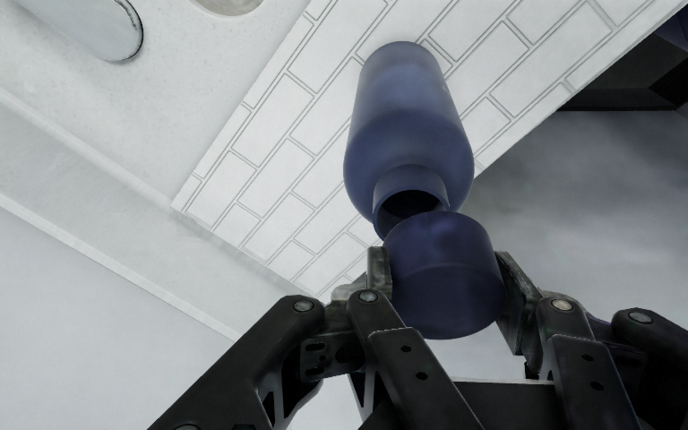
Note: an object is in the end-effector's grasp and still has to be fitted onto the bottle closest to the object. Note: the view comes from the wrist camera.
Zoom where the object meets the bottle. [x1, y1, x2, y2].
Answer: [360, 130, 570, 340]
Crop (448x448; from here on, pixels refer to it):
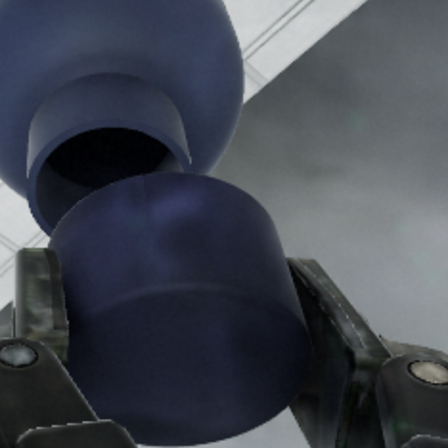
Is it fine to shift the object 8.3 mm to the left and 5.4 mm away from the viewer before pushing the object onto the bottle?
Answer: Not yet. Swing the object's back end 6.9° toward the viewer, pivoting on its leading end. Then make that move, and slide it straight on.
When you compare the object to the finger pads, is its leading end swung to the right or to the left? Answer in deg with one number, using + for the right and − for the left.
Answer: -0.2
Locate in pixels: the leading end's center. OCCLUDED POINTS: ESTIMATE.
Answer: (159, 256)
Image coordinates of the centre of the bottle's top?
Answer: (109, 191)
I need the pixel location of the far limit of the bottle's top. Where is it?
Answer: (118, 257)
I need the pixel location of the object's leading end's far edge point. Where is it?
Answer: (166, 330)
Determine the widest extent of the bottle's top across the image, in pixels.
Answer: 168 px
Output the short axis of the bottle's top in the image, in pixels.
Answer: 136 px
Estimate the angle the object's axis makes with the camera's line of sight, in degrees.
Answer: 45.5°
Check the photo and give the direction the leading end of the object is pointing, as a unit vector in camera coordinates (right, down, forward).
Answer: [0.04, -0.65, 0.76]
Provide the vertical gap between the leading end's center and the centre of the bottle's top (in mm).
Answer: 31.2 mm
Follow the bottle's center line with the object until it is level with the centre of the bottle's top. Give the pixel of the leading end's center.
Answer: (146, 166)
